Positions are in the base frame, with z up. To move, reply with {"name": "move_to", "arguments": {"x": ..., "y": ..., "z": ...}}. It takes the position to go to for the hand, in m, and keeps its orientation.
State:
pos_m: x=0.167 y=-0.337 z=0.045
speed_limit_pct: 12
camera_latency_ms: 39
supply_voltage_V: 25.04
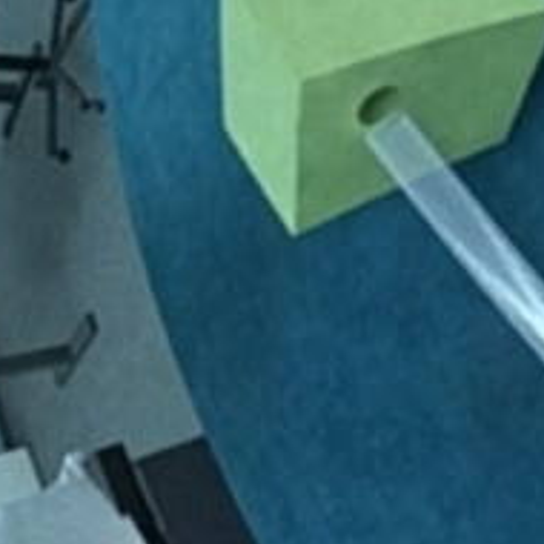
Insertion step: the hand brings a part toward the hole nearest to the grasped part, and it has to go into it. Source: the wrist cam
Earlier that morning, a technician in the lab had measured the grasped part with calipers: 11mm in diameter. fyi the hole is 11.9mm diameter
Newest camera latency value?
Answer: 39 ms
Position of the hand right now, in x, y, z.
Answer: x=0.167 y=-0.337 z=0.045
